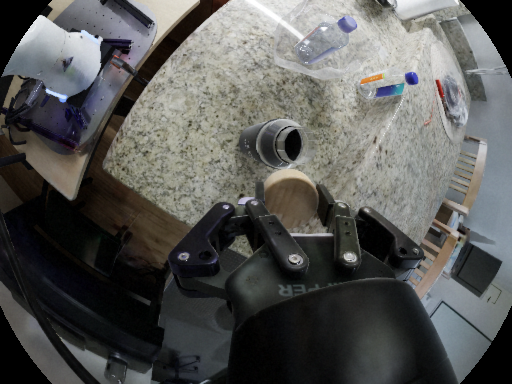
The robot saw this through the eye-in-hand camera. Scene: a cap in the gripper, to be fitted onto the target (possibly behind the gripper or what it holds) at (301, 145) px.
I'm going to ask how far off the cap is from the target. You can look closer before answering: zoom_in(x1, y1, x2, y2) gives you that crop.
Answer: zoom_in(190, 110, 370, 290)
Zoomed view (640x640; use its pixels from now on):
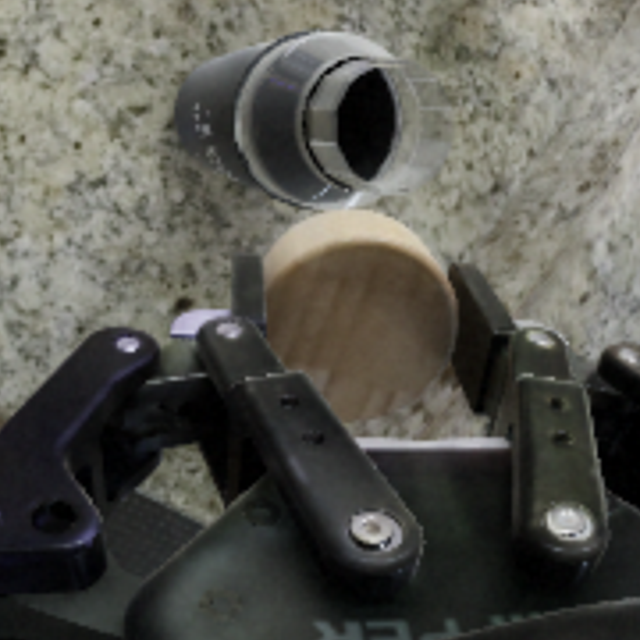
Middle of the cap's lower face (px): (346, 298)
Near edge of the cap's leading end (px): (259, 266)
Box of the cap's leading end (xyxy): [252, 207, 436, 379]
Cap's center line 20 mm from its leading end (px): (357, 331)
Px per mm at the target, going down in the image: 3.2
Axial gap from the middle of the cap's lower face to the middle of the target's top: 29 mm
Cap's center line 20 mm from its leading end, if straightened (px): (377, 320)
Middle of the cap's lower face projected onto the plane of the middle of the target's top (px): (310, 272)
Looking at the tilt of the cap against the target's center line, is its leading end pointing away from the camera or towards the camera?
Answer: Away
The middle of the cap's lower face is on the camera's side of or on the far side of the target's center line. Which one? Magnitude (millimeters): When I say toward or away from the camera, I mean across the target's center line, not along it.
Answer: Camera's side, 11 mm
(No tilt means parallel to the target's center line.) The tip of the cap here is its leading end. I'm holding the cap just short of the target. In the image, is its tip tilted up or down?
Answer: Up
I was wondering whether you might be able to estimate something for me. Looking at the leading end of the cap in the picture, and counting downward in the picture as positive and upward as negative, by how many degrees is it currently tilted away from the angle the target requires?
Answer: -11°
